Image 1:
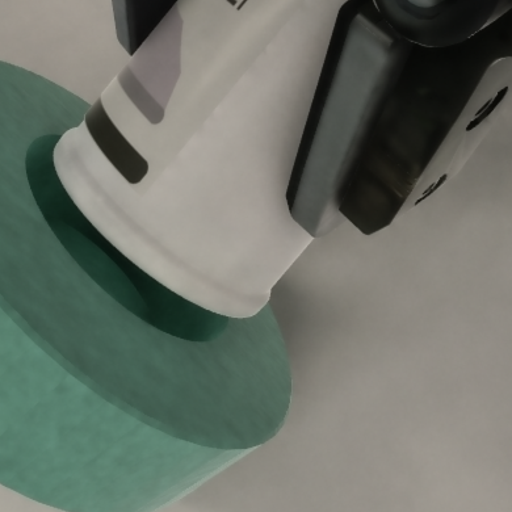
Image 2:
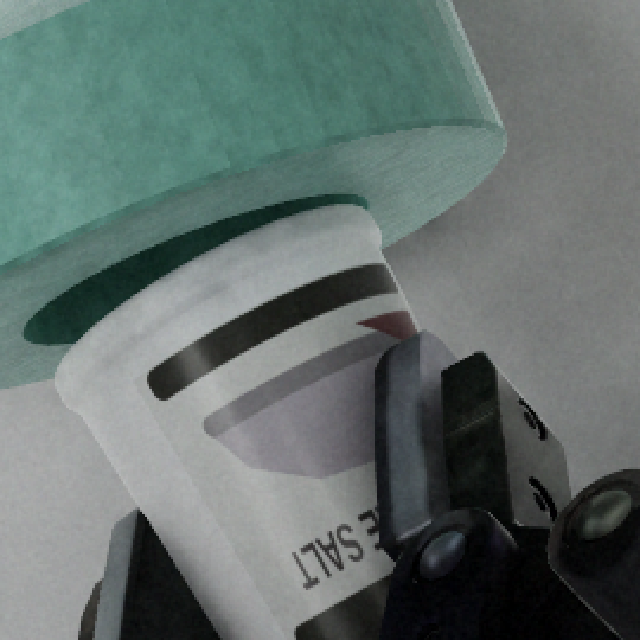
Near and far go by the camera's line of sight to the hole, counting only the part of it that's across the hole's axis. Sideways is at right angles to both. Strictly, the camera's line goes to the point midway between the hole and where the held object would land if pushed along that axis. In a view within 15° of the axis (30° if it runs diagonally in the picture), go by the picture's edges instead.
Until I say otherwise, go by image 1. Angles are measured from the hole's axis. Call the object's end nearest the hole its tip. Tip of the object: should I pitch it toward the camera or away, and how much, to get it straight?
Away, 5°

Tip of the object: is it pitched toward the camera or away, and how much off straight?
Toward, 5°

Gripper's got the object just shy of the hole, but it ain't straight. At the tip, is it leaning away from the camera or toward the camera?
Toward

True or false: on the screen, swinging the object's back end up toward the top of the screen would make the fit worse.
True

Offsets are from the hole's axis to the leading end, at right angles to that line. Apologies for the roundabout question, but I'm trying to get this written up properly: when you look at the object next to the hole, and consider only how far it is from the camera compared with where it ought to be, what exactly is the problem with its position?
It's too far from the camera

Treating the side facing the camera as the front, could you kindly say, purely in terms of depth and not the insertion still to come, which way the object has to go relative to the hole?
Toward the front

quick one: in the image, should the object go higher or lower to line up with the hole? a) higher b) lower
a

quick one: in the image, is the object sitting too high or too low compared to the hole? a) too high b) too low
b

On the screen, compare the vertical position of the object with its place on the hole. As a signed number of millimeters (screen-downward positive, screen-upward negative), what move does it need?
-2.1 mm
